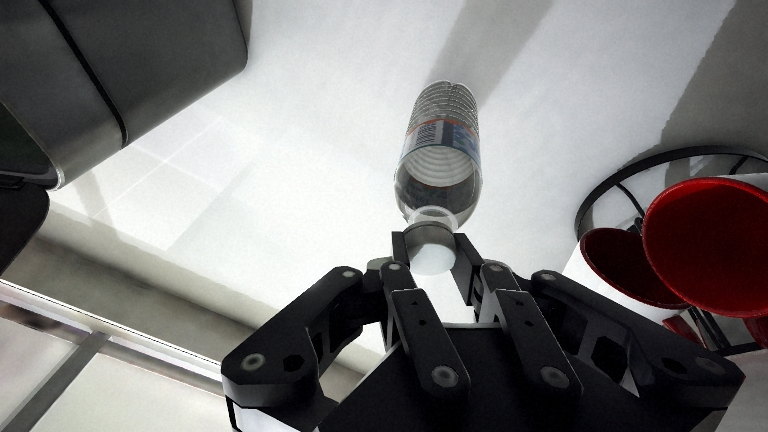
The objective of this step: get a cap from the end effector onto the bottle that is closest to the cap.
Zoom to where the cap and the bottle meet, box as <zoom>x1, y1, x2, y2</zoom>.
<zoom>360, 130, 530, 300</zoom>
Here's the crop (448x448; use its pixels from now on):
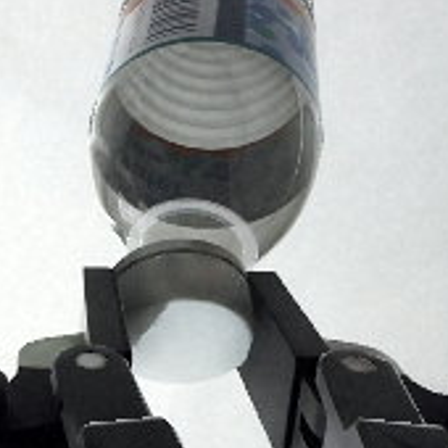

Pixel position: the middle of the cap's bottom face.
x=176, y=289

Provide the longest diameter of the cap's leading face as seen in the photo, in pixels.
145

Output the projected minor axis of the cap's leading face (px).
97

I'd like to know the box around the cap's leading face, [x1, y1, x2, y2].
[104, 238, 248, 335]

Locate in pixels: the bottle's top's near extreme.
x=197, y=203

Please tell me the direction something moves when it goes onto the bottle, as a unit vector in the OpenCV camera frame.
[0.19, -0.67, 0.72]

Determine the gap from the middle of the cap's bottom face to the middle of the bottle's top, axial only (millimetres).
27

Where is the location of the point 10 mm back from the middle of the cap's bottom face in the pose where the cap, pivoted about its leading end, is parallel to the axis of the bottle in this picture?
x=171, y=325

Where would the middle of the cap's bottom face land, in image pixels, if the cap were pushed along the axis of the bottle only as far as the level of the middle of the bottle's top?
x=186, y=206

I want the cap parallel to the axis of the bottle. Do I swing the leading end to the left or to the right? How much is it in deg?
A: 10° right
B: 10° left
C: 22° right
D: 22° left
A

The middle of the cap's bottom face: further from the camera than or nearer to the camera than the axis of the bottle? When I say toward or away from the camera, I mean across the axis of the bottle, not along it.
nearer

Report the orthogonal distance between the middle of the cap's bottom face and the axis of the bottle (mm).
15
